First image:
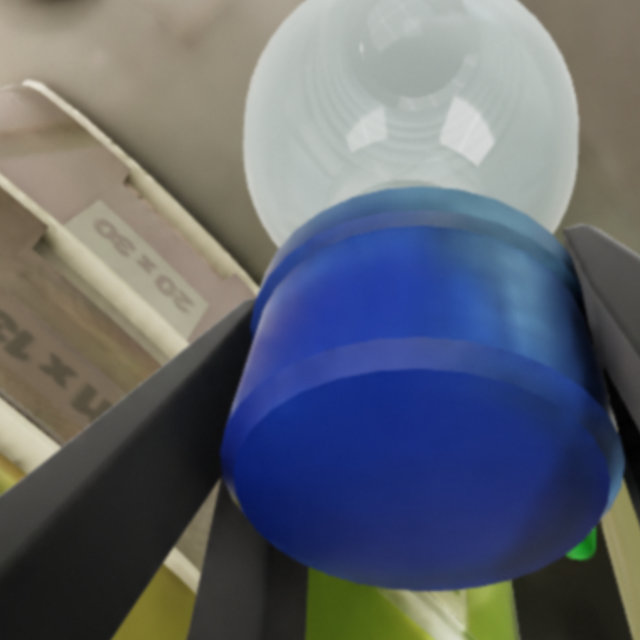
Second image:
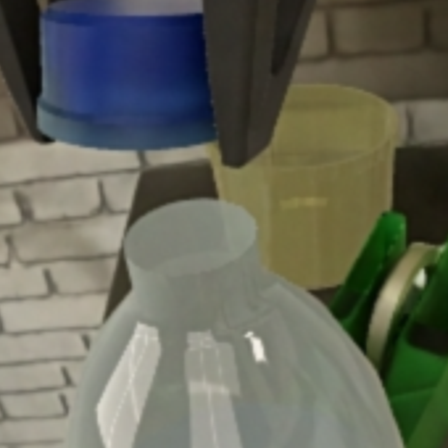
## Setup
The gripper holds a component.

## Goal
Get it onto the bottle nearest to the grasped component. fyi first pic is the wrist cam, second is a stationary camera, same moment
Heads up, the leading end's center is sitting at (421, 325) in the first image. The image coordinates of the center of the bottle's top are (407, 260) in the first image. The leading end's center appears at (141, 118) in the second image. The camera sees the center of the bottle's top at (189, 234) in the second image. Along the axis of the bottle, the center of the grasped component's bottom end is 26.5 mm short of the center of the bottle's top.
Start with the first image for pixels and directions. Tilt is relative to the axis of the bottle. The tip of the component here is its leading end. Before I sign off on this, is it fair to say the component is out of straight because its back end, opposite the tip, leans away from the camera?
Yes

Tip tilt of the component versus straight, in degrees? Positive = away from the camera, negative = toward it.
-12.3°

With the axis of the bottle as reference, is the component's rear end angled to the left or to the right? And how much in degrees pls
0.9° left

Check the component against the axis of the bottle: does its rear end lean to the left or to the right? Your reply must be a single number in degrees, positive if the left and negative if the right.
0.9

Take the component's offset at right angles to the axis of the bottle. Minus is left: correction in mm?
-1.8 mm

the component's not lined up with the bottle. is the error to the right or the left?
to the right

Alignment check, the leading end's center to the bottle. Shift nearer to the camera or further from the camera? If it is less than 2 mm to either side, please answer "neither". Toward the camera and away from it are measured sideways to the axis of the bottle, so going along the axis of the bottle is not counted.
further

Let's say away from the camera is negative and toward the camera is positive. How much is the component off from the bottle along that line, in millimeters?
+5.1 mm
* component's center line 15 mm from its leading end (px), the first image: (420, 444)
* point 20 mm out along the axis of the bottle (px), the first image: (405, 332)
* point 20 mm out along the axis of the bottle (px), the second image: (173, 141)
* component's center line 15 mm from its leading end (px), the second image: (141, 32)
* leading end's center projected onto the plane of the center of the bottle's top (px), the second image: (165, 245)
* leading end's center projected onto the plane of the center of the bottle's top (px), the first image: (419, 230)

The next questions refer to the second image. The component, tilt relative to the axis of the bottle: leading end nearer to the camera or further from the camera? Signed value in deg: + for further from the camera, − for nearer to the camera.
-7.9

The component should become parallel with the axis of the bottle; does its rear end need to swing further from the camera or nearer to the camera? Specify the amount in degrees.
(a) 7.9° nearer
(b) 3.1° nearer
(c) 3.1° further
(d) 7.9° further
a

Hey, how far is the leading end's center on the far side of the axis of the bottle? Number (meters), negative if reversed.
-0.0022

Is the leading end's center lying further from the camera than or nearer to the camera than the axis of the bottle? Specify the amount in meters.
0.0022 m nearer
